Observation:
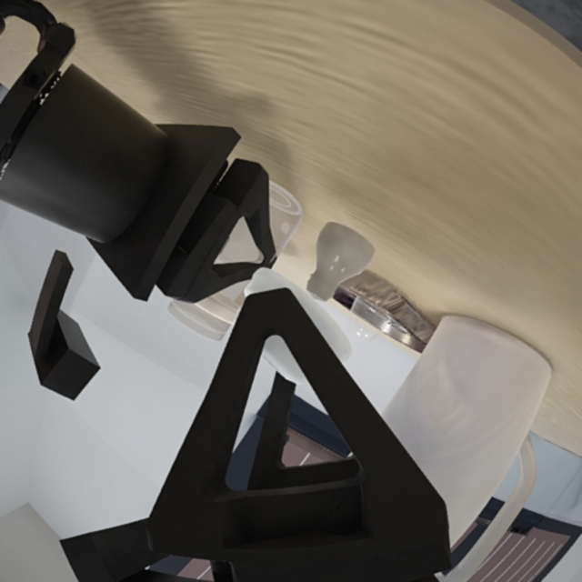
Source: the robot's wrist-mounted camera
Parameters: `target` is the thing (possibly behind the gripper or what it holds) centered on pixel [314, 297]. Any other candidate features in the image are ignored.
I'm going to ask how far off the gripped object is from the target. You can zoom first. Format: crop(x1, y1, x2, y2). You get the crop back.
crop(210, 250, 400, 440)
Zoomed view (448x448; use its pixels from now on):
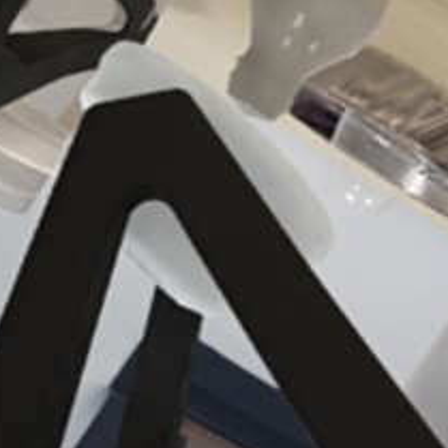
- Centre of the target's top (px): (247, 111)
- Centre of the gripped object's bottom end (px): (221, 151)
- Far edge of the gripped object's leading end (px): (201, 172)
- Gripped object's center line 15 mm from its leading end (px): (161, 214)
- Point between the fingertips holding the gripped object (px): (178, 168)
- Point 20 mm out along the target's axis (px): (187, 208)
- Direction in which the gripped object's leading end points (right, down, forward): [0.68, -0.69, 0.26]
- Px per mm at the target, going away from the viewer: 0.4
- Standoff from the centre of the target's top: 8.3 mm
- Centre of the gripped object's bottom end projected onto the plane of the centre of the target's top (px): (246, 110)
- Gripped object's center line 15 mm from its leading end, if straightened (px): (175, 225)
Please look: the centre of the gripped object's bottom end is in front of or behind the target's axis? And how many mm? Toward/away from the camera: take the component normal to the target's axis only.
Hard to tell from this view: somewhere between 19.0 mm in front and 3.0 mm behind. I'd look again from closer, or from another side.
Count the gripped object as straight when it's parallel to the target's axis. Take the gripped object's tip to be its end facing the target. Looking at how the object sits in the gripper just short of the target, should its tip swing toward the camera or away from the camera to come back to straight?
Its tip should swing 14° toward the camera.
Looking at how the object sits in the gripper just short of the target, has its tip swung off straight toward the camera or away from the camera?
Its tip has swung 14° away from the camera.
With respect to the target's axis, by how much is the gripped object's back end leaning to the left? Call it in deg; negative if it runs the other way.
11
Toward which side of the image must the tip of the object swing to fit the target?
Left
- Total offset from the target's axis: 2.1 mm
